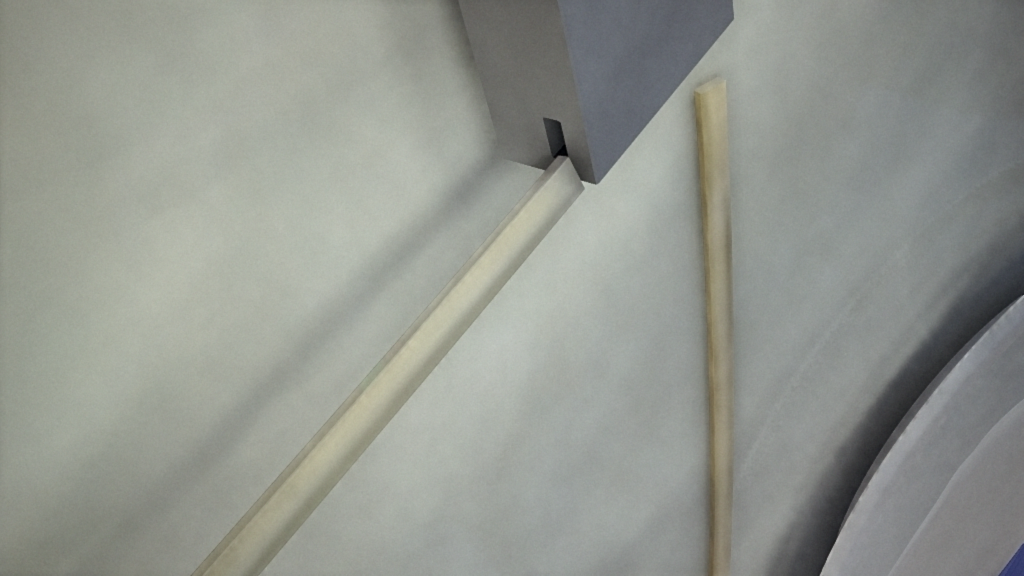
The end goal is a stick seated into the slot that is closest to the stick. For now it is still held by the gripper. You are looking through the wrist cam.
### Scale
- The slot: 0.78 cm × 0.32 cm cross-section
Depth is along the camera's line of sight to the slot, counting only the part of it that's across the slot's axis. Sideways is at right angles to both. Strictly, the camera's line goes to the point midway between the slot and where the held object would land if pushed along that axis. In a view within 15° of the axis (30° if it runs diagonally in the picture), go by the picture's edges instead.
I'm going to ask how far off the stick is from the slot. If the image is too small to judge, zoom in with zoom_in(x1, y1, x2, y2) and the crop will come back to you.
zoom_in(480, 80, 690, 290)
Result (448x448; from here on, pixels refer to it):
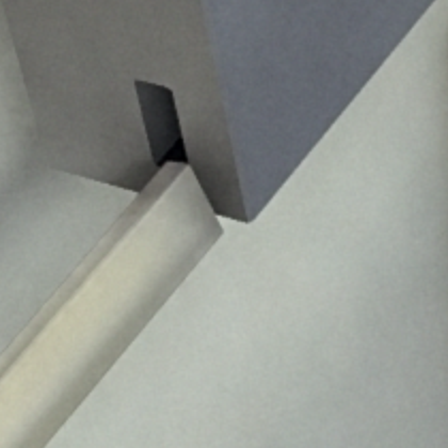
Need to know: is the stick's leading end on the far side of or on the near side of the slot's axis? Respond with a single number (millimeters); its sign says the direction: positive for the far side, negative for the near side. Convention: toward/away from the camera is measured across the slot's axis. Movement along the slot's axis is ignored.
2.2
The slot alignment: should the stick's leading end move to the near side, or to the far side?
near side
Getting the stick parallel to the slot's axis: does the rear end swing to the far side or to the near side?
near side
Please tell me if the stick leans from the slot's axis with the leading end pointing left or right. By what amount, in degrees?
1° right
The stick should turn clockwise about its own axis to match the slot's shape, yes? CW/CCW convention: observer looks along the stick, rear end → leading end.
yes
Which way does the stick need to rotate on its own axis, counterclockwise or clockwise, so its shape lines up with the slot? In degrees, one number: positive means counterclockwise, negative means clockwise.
-14
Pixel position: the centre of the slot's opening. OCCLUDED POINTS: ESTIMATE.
(162, 127)
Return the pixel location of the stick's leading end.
(195, 197)
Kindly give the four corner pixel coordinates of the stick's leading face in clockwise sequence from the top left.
(165, 159), (189, 162), (225, 233), (201, 230)
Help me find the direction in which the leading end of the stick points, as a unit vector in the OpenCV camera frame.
[0.59, -0.69, 0.42]
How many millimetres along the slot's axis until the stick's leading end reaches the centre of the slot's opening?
1.0 mm
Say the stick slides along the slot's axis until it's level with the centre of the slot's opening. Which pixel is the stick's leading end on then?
(203, 188)
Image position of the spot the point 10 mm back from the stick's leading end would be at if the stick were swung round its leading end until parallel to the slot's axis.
(117, 289)
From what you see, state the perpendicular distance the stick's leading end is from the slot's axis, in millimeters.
5.4
